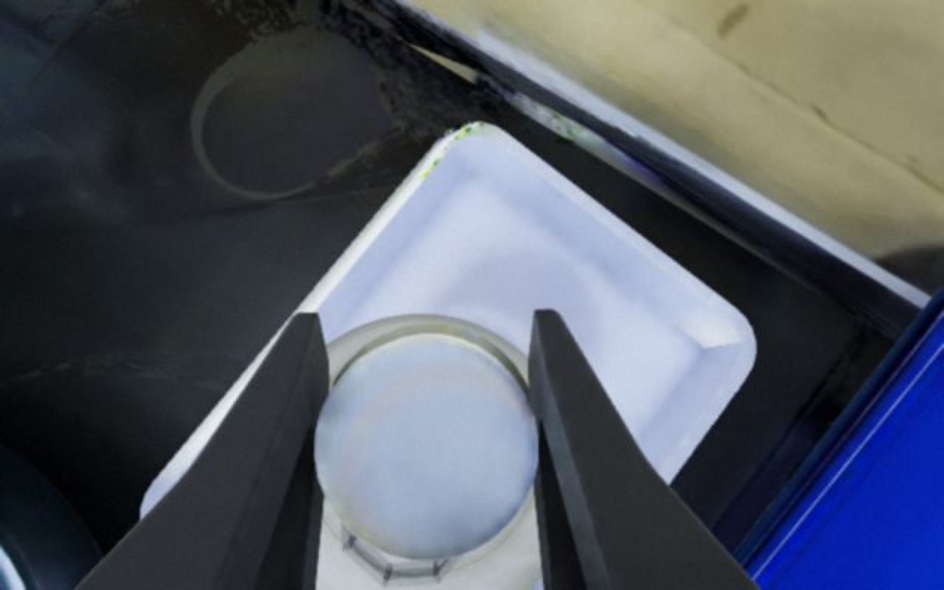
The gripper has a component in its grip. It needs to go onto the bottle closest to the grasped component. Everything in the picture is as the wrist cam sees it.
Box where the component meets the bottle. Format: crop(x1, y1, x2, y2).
crop(120, 50, 660, 590)
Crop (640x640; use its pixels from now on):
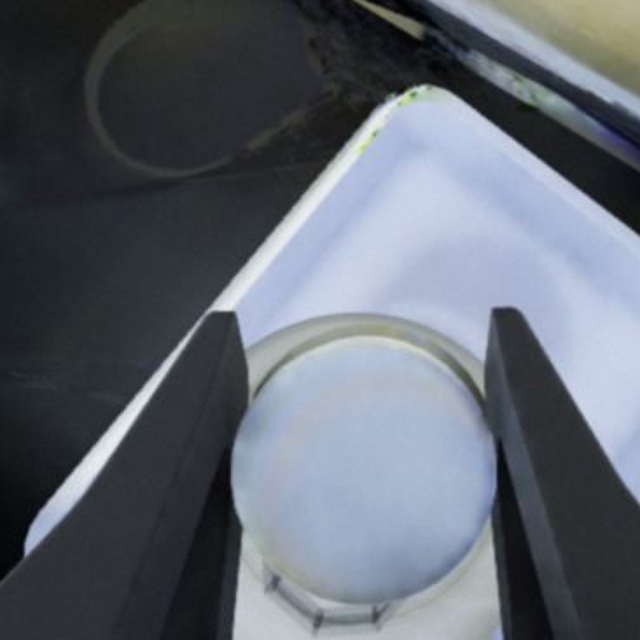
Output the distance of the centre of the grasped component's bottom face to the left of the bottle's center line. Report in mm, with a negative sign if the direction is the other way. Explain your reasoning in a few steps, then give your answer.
Leading end at [368, 450], bottle at [341, 554]
Gap along the axis ≈ 22.9 mm
Pushed straight on, it lands at [369, 444]
Its miss has a component of 27.9 px to the right
Scale that way ≈ 6.56 px/mm
Offset = 27.9 / 6.56 = 4.3 mm
Answer: -4.3
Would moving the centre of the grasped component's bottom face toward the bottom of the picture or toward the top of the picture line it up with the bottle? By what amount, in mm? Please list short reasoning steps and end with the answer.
Leading end at [368, 450], bottle at [341, 554]
Gap along the axis ≈ 22.9 mm
Pushed straight on, it lands at [369, 444]
Its miss has a component of 109.1 px toward the top of the picture
Scale that way ≈ 6.69 px/mm
Offset = 109.1 / 6.69 = 16.3 mm
Answer: down, 16.3 mm
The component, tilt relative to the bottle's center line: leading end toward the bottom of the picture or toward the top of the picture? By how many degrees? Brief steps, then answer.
Leading end at [368, 450]
10 mm back along its center line: [366, 462]
If it were straight, that would be at [367, 453]
The difference has a component of 8.9 px toward the bottom of the picture
At about 8.55 px/mm, that's 8.9 / 8.55 = 1.0 mm
Its rear end leans asin(1.0 / 10) = 6° that way, so its leading end points toward the top of the picture
Answer: up, 6 deg
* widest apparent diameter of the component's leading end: 254 px
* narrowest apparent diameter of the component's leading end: 250 px
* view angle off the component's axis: 8 deg
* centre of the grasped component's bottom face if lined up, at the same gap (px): [334, 580]
